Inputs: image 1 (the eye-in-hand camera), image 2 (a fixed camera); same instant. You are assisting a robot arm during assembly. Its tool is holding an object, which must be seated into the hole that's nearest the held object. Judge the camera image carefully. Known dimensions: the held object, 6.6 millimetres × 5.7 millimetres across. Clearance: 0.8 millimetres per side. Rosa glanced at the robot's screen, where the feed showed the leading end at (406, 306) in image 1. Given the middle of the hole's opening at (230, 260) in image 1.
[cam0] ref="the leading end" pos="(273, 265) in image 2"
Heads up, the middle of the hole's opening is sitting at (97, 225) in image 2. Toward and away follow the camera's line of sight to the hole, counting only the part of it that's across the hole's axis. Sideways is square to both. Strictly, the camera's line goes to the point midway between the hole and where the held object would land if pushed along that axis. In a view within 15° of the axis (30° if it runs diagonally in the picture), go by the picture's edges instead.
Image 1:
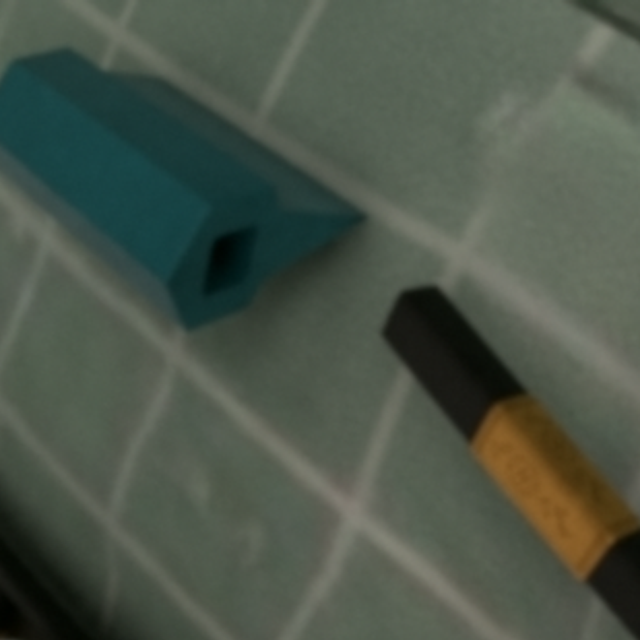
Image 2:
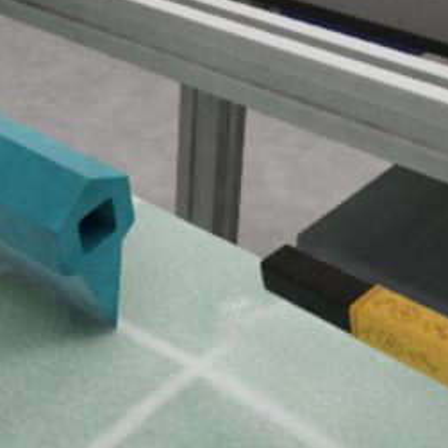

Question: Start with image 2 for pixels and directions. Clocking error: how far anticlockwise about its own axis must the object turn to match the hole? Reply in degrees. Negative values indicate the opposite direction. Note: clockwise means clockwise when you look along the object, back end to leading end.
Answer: 2.3
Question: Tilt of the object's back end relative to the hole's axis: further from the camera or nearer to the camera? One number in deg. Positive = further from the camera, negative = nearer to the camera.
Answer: -11.6
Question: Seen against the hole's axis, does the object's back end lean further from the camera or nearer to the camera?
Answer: Nearer
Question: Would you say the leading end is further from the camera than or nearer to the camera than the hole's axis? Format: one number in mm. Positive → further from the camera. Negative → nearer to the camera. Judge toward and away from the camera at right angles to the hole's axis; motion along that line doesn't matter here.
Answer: 6
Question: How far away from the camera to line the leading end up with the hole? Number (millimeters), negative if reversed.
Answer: -6
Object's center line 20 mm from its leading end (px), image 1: (513, 435)
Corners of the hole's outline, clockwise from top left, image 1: (212, 237), (260, 222), (246, 281), (200, 299)
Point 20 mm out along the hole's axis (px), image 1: (330, 337)
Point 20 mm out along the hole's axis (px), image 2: (190, 275)
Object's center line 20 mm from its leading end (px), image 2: (377, 316)
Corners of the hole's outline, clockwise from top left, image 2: (76, 222), (111, 195), (117, 228), (83, 256)
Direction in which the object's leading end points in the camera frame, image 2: [-0.64, -0.21, 0.74]
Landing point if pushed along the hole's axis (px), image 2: (134, 197)
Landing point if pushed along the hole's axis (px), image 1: (246, 192)
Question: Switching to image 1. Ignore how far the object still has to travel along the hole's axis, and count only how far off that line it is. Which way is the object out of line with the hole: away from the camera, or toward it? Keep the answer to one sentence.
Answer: It is out of line toward the camera.
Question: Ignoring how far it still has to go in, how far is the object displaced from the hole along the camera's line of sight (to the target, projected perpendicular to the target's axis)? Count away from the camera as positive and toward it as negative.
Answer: -5 mm
